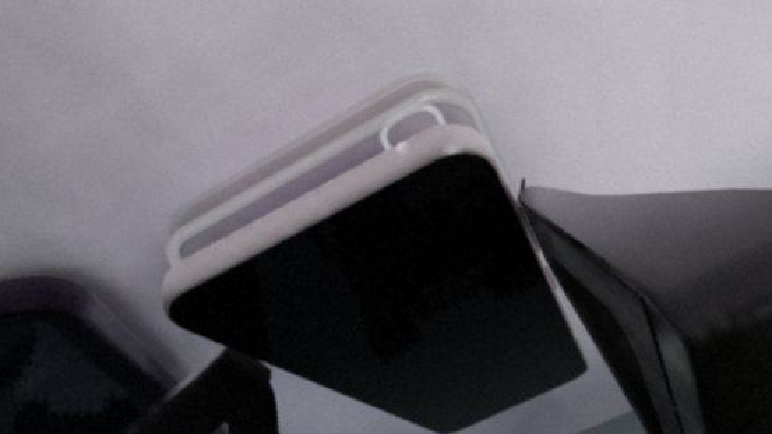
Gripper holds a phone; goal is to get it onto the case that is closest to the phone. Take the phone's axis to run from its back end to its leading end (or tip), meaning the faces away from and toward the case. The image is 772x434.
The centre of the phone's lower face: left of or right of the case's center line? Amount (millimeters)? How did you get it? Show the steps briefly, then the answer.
Leading end at [447, 330], case at [445, 315]
Gap along the axis ≈ 7.6 mm
Pushed straight on, it lands at [440, 310]
Its miss has a component of 3.3 px left
Scale that way ≈ 3.1 px/mm
Offset = 3.3 / 3.1 = 1.1 mm
Final answer: Left, 1.1 mm

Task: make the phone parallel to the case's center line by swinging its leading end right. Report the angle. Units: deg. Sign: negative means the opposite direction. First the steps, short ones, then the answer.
Leading end at [447, 330]
10 mm back along its center line: [456, 357]
If it were straight, that would be at [456, 357]
The difference has a component of 0.3 px left
At about 3.33 px/mm, that's 0.3 / 3.33 = 0.1 mm
Its back end leans asin(0.1 / 10) = 1° that way, so its leading end points right
Final answer: -1

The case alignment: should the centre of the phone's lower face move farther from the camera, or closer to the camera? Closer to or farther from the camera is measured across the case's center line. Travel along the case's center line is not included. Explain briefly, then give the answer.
Leading end at [447, 330], case at [445, 315]
Gap along the axis ≈ 7.6 mm
Pushed straight on, it lands at [440, 310]
Its miss has a component of 6.2 px closer to the camera
Scale that way ≈ 1.57 px/mm
Offset = 6.2 / 1.57 = 3.9 mm
Final answer: Farther

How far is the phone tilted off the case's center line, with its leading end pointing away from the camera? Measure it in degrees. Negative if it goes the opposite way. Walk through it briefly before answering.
If it were straight, the phone would be seen about 61° from end-on
It's seen about 62° from end-on
Its back end leans 62 - 61 = 1° farther from the camera, so its leading end points closer to the camera
Final answer: -1

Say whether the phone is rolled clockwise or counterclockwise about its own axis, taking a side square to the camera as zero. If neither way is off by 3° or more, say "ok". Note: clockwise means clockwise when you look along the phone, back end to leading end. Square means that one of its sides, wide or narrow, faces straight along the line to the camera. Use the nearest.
Counterclockwise
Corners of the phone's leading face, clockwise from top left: [143, 275], [465, 102], [582, 354], [440, 418]
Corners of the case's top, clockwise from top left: [136, 256], [464, 70], [585, 341], [438, 411]
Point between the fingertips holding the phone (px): [385, 289]
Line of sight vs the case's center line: 60°
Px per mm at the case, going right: 3.1
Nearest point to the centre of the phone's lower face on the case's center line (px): [452, 334]
